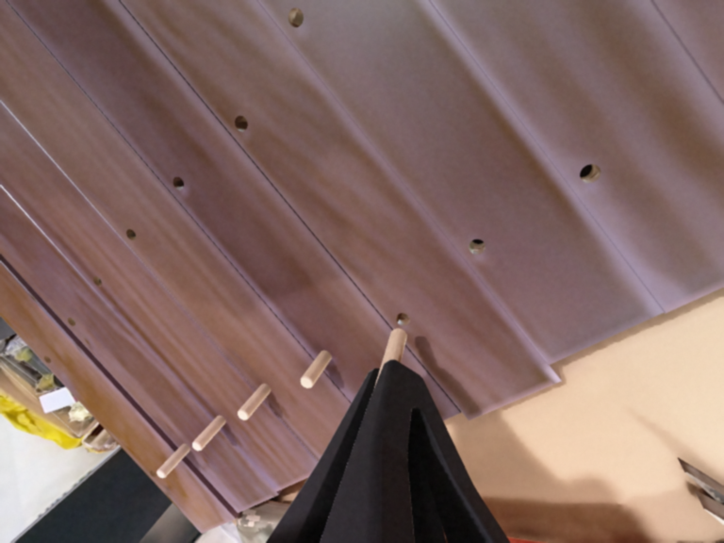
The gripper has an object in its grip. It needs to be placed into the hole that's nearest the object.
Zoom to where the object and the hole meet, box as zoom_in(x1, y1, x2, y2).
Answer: zoom_in(360, 270, 460, 370)
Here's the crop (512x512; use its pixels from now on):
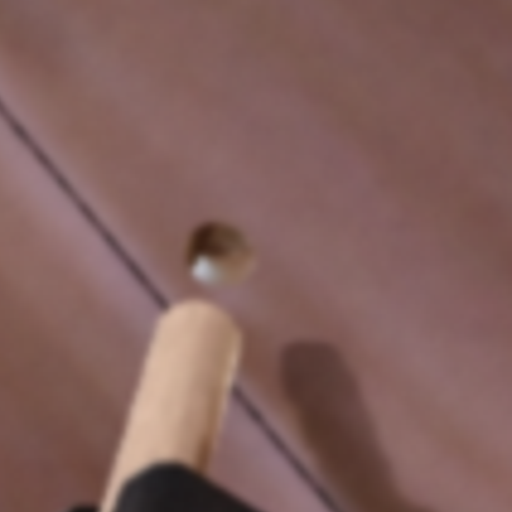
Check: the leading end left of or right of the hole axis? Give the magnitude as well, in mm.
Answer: Right, 1.0 mm
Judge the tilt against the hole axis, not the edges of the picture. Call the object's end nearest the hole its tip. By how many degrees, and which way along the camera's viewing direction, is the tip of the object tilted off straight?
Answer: 7° toward the camera
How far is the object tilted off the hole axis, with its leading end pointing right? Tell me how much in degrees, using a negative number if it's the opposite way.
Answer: -6
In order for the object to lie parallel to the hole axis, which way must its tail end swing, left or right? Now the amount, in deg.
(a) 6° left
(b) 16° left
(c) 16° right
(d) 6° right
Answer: a
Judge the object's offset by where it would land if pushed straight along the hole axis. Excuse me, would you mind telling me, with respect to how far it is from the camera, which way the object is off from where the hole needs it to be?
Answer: Too near the camera
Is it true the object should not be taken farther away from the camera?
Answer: No
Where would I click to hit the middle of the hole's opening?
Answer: (219, 255)
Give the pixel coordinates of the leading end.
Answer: (200, 328)
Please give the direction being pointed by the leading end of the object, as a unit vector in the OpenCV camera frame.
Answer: [0.25, -0.49, 0.83]
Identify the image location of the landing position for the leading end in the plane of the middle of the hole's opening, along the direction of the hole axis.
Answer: (248, 223)
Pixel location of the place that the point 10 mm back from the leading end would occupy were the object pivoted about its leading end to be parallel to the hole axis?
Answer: (165, 406)
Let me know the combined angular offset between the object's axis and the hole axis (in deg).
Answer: 9°
